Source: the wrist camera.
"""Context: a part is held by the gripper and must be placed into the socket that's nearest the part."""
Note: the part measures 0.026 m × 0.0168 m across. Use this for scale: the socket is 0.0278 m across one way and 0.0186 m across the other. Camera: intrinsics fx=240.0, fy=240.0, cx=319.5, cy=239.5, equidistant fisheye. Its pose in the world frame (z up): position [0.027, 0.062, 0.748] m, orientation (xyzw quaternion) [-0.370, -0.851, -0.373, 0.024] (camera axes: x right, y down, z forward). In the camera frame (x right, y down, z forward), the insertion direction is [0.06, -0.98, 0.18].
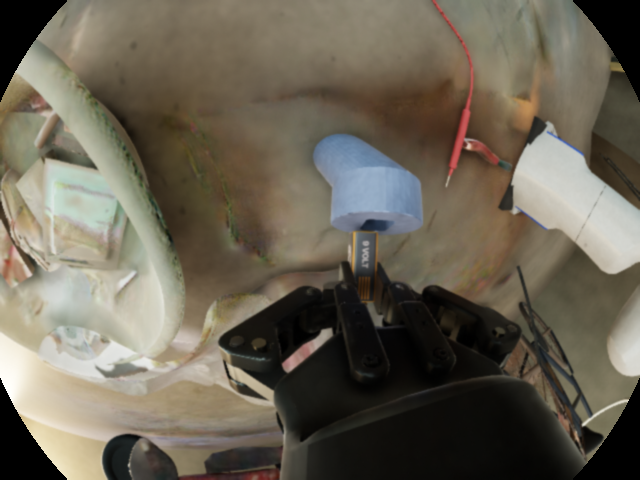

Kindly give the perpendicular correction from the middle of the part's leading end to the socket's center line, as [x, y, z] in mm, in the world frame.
[-8.8, -3.1, 9.1]
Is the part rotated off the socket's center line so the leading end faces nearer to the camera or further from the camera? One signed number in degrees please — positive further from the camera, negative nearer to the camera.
-8
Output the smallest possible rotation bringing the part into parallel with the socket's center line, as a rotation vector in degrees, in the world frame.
[6, -4, -4]
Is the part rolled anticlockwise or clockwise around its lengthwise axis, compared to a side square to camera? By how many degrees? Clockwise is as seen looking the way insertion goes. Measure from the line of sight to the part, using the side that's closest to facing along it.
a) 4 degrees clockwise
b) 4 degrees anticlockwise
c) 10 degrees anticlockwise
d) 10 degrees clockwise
d
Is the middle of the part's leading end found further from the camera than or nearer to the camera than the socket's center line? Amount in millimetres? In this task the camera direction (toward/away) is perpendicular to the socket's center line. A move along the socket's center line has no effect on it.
Hard to tell from this view: probably between 7.0 mm further and 19.0 mm further. I'd look again from closer, or from another side.
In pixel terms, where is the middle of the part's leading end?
[362, 232]
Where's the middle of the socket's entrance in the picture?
[376, 225]
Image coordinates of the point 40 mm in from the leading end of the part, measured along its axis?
[360, 291]
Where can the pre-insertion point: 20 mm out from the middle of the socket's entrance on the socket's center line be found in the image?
[376, 256]
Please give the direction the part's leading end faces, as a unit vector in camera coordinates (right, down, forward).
[0.04, -1.00, 0.04]
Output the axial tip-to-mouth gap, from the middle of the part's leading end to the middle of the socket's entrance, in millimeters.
2.9 mm
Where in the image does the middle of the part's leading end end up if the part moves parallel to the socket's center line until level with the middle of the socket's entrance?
[362, 228]
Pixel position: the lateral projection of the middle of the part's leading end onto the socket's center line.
[376, 230]
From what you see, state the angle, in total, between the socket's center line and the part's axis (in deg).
8 degrees
